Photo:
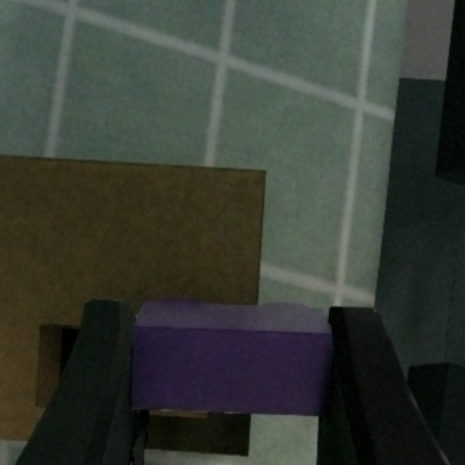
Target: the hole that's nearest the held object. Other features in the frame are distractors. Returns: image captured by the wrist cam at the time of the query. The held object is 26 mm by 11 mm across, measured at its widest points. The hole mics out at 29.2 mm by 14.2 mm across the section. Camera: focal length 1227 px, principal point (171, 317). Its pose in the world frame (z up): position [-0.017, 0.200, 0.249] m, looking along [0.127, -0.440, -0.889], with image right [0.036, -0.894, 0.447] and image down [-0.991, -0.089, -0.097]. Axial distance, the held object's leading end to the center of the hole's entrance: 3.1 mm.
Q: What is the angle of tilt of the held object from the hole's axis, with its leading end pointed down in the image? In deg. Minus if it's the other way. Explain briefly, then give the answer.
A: Leading end at (232, 311)
30 mm back along its center line: (231, 346)
If it were straight, that would be at (233, 302)
The difference has a component of 44.0 px down in the image
At about 7.07 px/mm, that's 44.0 / 7.07 = 6.2 mm
Its back end leans asin(6.2 / 30) = 12° that way, so its leading end points up in the image
Final answer: -12
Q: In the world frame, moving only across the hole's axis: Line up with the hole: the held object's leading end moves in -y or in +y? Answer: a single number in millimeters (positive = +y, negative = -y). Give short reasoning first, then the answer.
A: Move right ≈ -18.3 mm, along [0.03, -0.87, 0.49]
Move down in the image ≈ 9.9 mm, along [-1.00, -0.07, -0.06]
y: -18.3 × -0.87 + 9.9 × -0.07 = 15.2 mm
Final answer: 15.2
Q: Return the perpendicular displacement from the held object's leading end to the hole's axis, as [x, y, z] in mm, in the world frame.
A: [-10.4, 15.3, -9.5]
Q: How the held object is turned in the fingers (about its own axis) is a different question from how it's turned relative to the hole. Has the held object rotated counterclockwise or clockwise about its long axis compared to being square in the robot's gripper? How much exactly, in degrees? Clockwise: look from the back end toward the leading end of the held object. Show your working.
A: Across its leading end, its midline runs from (160, 308) to (304, 313)
Square in the fingers, that would run from (160, 310) to (304, 312)
So it's rolled about 1° clockwise
Final answer: clockwise, 1°
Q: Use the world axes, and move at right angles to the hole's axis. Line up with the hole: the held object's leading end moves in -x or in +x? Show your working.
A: Move right ≈ -18.3 mm, along [0.03, -0.87, 0.49]
Move down in the image ≈ 9.9 mm, along [-1.00, -0.07, -0.06]
x: -18.3 × 0.03 + 9.9 × -1.0 = -10.4 mm
Final answer: -x
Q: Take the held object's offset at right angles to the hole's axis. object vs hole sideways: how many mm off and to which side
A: 18.3 mm, right
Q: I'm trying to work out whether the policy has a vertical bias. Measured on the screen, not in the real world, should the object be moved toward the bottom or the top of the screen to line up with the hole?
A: Bottom
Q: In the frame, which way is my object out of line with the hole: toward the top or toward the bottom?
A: top
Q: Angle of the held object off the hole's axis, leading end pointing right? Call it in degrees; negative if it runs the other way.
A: 0
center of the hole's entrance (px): (123, 370)
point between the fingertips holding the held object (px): (230, 373)
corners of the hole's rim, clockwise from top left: (40, 323), (212, 334), (207, 418), (34, 407)
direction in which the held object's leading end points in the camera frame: [0.05, -0.17, 0.98]
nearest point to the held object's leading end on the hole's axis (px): (121, 370)
